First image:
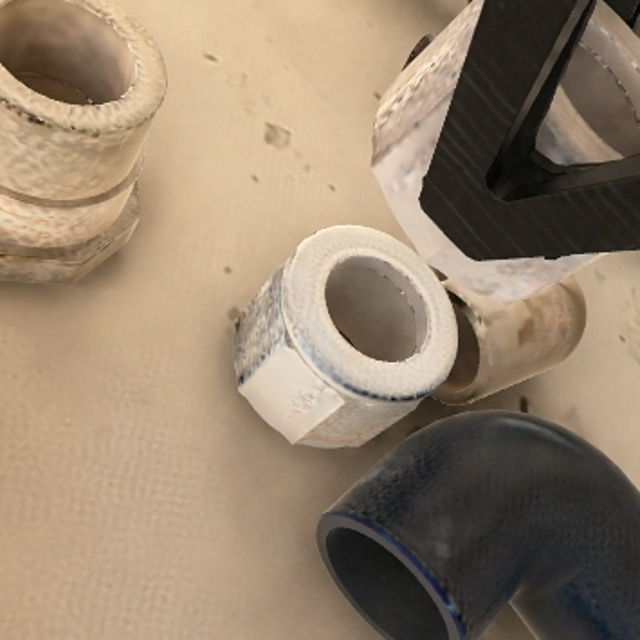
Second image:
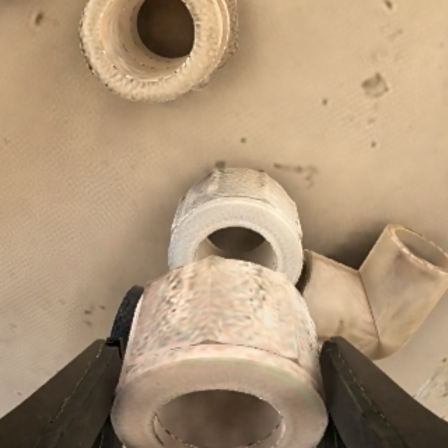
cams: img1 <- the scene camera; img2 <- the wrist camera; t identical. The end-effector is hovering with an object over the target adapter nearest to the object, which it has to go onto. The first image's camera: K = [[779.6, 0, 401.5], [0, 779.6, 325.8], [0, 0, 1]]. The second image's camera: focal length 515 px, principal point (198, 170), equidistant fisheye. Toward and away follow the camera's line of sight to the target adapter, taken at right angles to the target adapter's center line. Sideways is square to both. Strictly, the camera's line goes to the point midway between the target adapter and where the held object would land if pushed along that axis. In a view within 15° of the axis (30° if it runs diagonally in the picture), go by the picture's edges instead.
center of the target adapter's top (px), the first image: (378, 307)
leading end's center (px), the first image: (470, 190)
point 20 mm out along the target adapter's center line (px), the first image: (437, 253)
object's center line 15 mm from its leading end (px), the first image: (541, 136)
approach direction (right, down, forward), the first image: [-0.52, 0.44, 0.73]
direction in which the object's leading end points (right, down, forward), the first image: [-0.60, 0.38, 0.70]
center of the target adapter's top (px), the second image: (235, 262)
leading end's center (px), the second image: (221, 329)
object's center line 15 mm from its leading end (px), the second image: (220, 381)
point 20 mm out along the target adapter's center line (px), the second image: (233, 303)
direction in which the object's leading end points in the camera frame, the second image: [0.06, -0.43, 0.90]
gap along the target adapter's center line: 36 mm
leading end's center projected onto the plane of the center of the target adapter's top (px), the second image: (227, 250)
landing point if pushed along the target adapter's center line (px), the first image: (358, 299)

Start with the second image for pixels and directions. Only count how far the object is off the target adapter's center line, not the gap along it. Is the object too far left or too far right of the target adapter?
left

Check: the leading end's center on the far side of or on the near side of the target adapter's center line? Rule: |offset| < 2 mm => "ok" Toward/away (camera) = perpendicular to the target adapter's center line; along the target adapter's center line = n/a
near side

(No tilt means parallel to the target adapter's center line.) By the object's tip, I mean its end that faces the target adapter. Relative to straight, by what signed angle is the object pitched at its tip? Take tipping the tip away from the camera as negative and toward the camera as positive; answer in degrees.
+6°

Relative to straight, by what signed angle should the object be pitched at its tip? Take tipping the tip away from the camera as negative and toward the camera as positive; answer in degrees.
-6°

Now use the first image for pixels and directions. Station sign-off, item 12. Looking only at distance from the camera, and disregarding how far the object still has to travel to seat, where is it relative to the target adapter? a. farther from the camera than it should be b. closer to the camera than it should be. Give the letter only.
b

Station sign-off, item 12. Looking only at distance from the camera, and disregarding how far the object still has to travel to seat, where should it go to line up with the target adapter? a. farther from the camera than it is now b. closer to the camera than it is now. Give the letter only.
a
